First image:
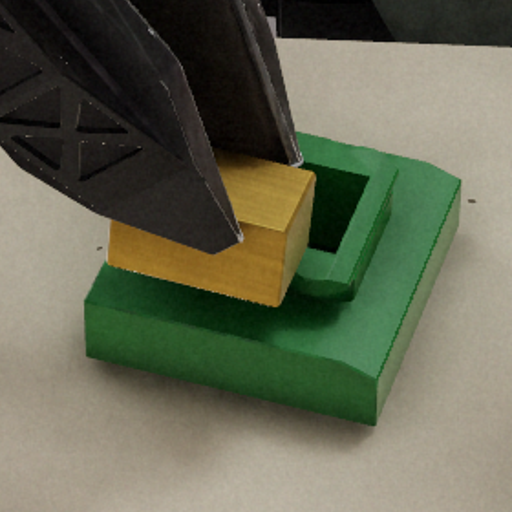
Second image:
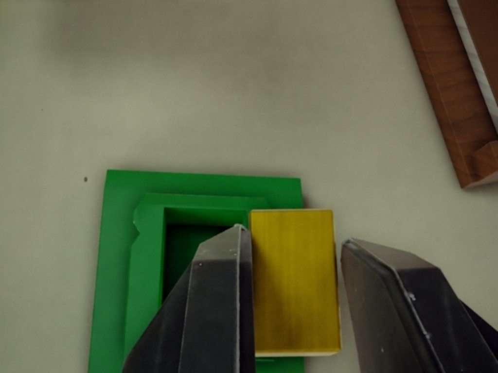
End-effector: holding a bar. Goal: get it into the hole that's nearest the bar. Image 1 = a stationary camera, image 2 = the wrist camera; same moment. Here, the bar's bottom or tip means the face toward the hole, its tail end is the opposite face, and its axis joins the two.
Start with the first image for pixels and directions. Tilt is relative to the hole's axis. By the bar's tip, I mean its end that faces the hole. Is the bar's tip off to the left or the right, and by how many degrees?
The left, 4.4°
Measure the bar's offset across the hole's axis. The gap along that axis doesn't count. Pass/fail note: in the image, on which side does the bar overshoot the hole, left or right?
Left
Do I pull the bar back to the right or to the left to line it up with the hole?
right
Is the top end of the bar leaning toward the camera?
No
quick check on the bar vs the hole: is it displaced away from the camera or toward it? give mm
toward the camera, 16 mm
